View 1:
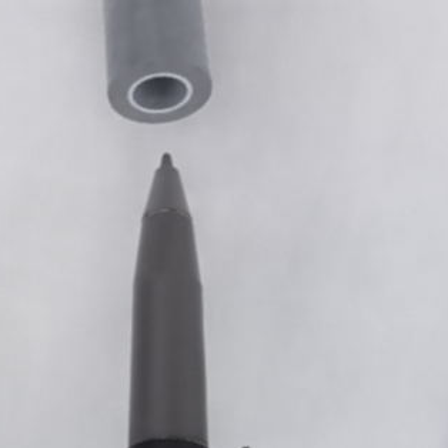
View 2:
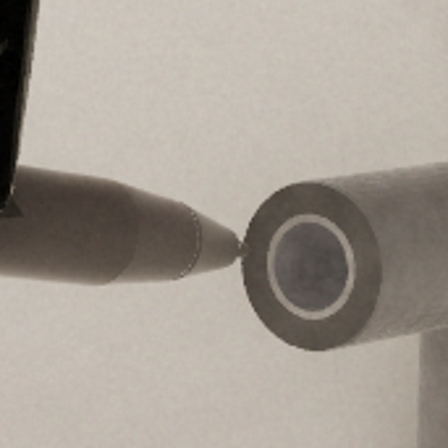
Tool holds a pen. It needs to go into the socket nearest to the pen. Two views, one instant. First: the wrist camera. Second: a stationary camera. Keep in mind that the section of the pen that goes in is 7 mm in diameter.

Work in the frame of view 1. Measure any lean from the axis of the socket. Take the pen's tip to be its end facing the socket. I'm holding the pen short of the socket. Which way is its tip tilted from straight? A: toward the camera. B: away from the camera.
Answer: B

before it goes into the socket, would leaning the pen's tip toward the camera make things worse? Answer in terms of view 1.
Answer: no

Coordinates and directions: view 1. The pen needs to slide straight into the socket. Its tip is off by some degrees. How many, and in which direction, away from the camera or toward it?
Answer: 9 degrees, away from the camera.

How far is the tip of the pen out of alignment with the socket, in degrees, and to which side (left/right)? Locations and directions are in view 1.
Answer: 4 degrees, right

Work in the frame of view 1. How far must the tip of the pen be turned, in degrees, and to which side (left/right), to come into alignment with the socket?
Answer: 4 degrees, left

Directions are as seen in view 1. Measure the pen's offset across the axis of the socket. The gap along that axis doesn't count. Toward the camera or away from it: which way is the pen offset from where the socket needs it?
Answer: Toward
